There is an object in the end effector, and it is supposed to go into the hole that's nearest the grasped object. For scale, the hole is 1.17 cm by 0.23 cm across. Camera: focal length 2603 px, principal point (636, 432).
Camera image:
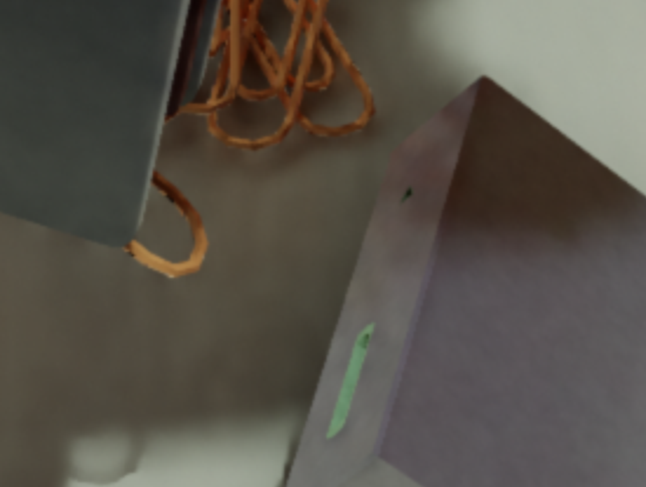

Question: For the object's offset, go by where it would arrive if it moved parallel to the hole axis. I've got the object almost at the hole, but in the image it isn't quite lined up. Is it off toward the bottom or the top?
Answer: top
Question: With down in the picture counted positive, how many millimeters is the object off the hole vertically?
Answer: -2 mm
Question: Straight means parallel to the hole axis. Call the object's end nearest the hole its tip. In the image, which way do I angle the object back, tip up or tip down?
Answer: Tip up
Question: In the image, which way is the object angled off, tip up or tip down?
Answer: Tip down
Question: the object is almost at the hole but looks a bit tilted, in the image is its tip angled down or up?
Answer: its tip is angled down.
